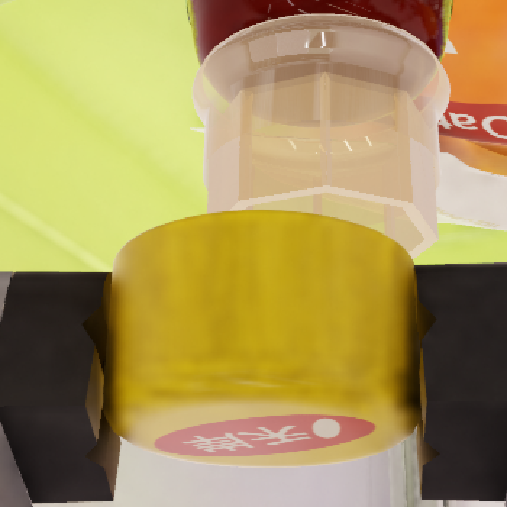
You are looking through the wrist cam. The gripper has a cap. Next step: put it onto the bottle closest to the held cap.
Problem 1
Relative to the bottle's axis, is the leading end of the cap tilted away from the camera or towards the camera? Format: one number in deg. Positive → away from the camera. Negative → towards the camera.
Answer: -1.3
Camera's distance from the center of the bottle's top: 13.6 cm
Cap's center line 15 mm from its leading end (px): (262, 416)
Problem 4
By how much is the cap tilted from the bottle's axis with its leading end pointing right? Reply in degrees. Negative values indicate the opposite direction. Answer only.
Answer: -0.1
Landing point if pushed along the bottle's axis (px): (264, 210)
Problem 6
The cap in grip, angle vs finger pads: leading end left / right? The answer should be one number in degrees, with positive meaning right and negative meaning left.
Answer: 0.1
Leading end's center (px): (263, 270)
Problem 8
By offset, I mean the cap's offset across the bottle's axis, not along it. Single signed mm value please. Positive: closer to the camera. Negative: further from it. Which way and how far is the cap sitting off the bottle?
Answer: 7
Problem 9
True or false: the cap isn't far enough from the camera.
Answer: True
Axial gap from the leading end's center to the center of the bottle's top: 7 mm
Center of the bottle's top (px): (323, 238)
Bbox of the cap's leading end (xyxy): [113, 207, 414, 321]
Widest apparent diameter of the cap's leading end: 301 px
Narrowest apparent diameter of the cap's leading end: 114 px
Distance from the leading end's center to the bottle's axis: 10 mm
